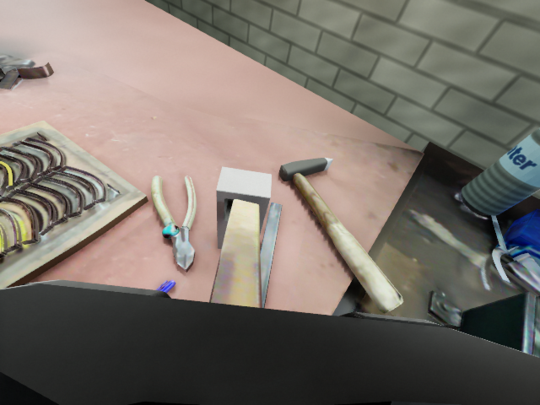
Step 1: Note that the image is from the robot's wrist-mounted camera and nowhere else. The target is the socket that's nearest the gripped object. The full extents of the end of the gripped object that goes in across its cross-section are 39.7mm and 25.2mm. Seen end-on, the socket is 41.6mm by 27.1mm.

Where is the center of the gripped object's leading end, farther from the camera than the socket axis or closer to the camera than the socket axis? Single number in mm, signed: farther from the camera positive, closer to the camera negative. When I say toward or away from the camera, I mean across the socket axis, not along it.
-16.9

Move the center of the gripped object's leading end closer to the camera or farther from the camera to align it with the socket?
farther

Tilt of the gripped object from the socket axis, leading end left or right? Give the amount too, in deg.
0°

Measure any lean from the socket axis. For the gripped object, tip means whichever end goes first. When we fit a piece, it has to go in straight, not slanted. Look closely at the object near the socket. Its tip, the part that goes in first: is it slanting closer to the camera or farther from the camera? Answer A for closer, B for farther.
B

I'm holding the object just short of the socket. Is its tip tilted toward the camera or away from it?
Away from the camera.

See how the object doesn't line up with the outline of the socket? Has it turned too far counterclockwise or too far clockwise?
clockwise

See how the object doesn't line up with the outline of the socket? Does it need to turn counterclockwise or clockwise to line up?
counterclockwise
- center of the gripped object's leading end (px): (242, 218)
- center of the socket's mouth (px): (236, 211)
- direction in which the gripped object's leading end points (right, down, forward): [-0.06, -0.40, 0.92]
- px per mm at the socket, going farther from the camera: 0.5
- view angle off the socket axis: 55°
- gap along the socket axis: 19.4 mm
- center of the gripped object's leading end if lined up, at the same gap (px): (234, 226)
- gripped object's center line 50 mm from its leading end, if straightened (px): (235, 267)
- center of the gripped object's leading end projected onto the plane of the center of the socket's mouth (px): (244, 203)
